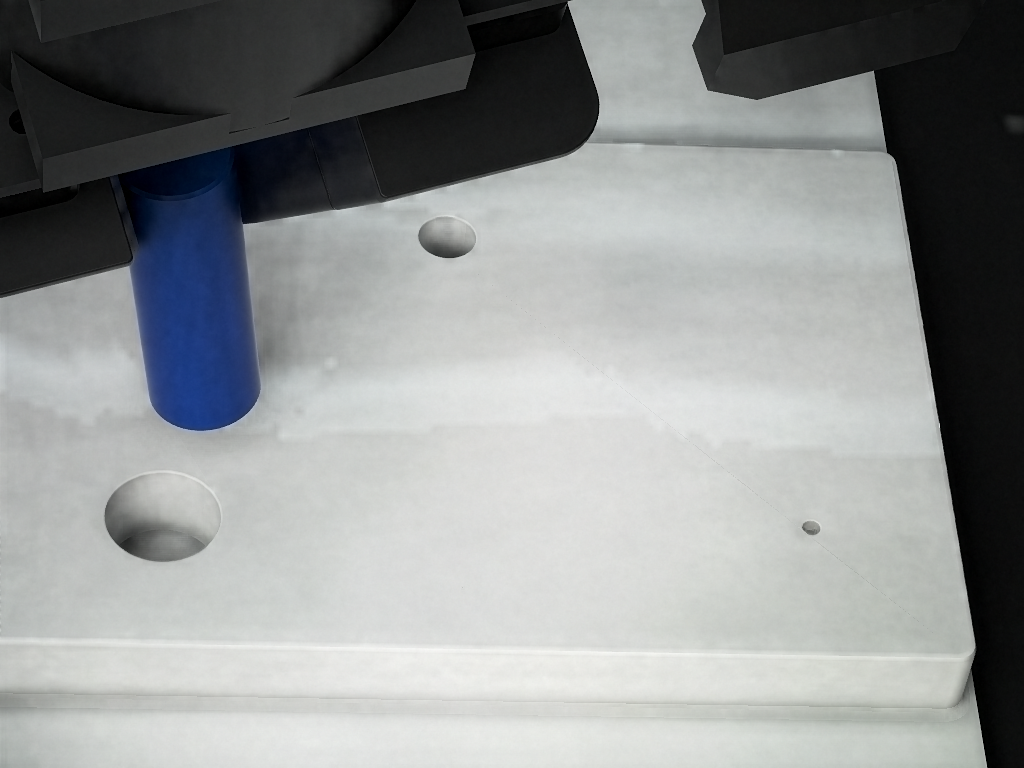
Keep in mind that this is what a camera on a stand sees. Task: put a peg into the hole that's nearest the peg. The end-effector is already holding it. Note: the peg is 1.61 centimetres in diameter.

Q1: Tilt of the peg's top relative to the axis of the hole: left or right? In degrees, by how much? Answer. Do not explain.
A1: Left, 6.0°
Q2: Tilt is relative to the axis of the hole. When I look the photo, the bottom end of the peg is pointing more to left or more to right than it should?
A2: right
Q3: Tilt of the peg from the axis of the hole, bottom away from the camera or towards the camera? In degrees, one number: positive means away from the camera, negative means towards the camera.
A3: 1.9
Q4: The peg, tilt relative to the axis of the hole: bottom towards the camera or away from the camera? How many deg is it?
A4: Away, 1.9°
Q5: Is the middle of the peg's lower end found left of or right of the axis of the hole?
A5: Right
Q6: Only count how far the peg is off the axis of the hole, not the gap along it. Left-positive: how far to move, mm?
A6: 6 mm
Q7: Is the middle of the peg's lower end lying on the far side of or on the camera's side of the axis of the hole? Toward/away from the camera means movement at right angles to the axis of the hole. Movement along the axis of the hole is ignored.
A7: Far side
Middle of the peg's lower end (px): [205, 389]
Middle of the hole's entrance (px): [163, 515]
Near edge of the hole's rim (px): [161, 560]
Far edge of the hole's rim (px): [164, 471]
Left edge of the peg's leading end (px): [148, 391]
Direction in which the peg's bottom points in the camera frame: [0.02, 0.64, 0.77]
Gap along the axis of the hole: 22 mm
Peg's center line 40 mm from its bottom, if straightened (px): [210, 192]
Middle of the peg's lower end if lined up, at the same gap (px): [164, 418]
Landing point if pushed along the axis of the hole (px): [202, 485]
